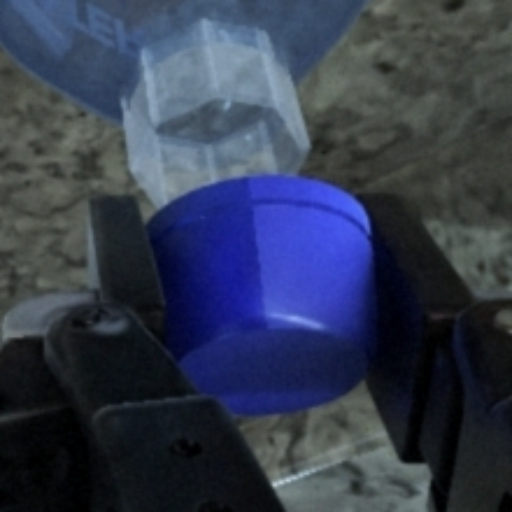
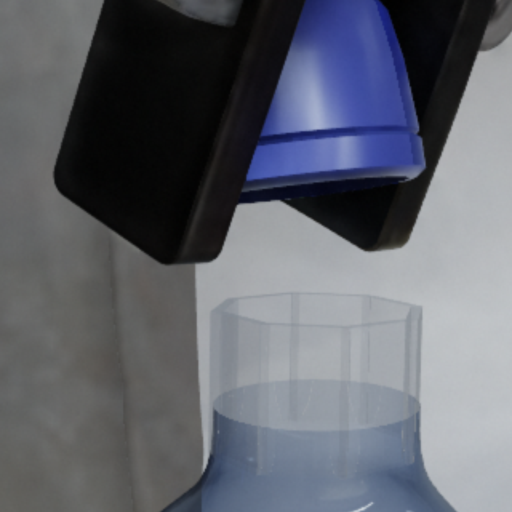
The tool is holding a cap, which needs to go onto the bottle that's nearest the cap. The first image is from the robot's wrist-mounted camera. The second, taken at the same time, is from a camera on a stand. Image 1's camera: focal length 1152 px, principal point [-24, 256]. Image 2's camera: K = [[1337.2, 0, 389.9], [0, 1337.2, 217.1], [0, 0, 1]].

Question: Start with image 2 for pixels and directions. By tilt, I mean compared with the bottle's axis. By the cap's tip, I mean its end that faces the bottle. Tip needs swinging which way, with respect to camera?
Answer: Away from the camera.
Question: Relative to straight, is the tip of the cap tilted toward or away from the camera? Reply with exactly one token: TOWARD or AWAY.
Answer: TOWARD
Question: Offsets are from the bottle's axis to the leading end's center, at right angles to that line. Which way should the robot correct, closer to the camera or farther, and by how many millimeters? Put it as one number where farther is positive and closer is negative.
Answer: +1 mm
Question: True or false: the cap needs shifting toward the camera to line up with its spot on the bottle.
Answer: False
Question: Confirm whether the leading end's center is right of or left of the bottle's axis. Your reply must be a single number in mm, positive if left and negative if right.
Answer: 3
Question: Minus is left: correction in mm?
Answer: 3 mm
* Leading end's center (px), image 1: [250, 237]
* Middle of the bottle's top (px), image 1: [219, 159]
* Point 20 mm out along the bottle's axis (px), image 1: [238, 257]
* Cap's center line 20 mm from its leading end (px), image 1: [266, 364]
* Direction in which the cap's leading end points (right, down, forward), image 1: [0.02, -0.84, 0.54]
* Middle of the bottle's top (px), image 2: [319, 308]
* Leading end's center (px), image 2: [294, 192]
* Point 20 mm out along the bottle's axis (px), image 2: [323, 142]
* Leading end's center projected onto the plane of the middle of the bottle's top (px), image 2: [292, 309]
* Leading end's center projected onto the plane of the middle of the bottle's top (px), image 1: [236, 169]
